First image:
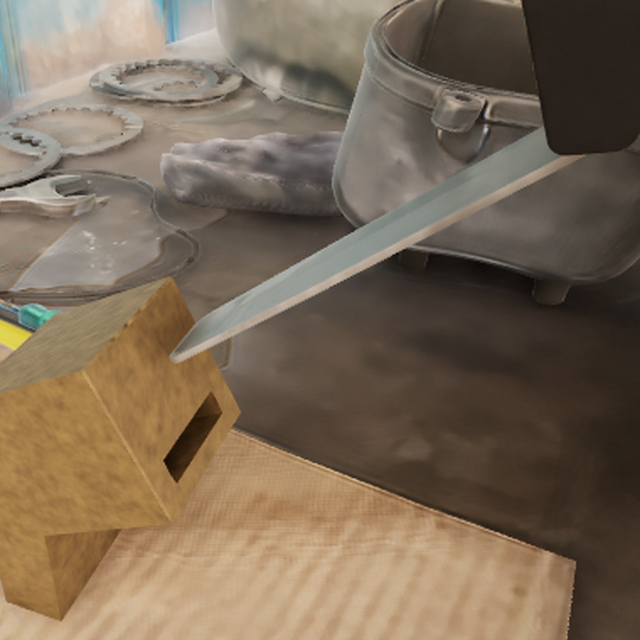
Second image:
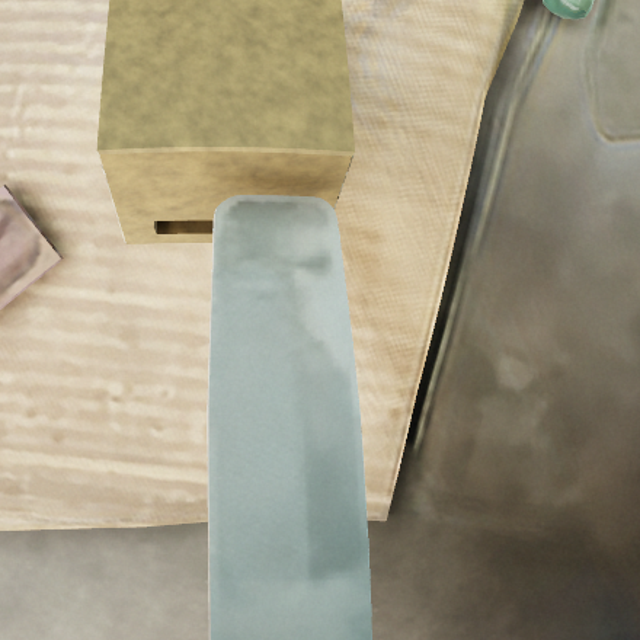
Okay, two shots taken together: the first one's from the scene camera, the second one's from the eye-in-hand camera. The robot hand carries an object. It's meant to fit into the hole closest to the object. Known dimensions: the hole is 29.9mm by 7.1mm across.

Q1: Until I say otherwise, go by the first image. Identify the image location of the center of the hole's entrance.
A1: x=194, y=435

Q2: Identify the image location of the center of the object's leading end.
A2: x=183, y=342

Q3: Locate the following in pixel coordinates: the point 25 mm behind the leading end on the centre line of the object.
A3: x=263, y=299

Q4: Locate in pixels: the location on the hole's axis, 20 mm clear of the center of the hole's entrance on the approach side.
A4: x=265, y=422

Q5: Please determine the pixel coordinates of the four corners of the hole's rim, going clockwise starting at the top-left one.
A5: x=211, y=389, x=223, y=412, x=176, y=484, x=162, y=461

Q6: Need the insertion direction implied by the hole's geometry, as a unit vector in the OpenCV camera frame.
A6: [-0.79, 0.17, 0.59]

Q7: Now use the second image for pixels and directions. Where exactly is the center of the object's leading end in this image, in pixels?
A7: x=276, y=196

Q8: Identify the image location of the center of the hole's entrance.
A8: x=223, y=227

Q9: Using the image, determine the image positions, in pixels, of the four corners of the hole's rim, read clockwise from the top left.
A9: x=152, y=221, x=294, y=221, x=290, y=234, x=155, y=234

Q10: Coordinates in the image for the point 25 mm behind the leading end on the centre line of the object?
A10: x=282, y=306

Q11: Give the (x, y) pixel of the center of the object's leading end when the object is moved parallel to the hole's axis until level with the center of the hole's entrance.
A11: x=276, y=184

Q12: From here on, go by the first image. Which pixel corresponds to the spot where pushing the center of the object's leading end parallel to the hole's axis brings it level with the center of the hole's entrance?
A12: x=174, y=345

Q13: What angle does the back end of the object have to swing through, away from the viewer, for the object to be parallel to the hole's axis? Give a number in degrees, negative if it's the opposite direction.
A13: 5

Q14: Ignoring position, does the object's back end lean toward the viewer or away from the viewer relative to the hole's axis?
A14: toward

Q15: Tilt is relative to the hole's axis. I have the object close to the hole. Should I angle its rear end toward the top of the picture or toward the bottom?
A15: Bottom

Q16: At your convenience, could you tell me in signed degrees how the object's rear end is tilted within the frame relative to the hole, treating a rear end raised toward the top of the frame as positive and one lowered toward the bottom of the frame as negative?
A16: +10°

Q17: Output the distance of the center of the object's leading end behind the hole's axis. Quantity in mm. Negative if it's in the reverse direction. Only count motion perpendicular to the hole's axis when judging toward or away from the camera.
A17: -0.3

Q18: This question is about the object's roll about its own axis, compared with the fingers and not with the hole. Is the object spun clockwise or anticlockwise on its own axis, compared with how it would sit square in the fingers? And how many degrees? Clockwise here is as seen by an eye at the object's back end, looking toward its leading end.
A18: 1° clockwise

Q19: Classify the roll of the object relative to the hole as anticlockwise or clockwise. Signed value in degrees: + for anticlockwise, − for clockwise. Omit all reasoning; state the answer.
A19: -1

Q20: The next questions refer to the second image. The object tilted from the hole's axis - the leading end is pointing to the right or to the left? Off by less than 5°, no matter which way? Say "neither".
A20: neither

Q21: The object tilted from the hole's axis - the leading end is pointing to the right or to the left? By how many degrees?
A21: 1° left

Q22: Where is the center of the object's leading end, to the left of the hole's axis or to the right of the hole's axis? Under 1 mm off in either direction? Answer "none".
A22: right

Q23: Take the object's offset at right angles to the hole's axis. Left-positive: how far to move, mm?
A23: 10.7 mm

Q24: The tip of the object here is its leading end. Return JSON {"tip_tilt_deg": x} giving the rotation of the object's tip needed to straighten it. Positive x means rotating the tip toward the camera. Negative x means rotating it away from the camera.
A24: {"tip_tilt_deg": 11}

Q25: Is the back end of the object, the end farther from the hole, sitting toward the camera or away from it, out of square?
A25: Toward the camera
